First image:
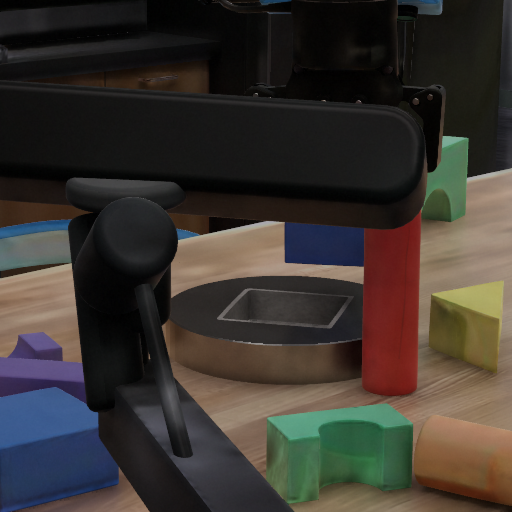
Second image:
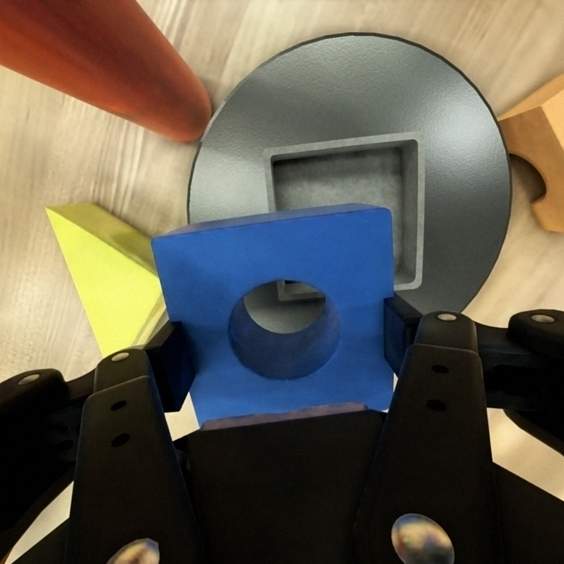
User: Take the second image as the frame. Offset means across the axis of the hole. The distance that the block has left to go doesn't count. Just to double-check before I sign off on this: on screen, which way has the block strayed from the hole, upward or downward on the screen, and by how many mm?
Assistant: Downward, 31 mm
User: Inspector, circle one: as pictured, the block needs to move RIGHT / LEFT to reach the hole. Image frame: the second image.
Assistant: Right
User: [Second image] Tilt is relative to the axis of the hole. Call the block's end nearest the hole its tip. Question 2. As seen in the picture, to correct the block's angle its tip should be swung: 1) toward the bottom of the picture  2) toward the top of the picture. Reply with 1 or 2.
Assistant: 1
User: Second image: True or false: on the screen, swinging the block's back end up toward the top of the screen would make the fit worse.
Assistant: False
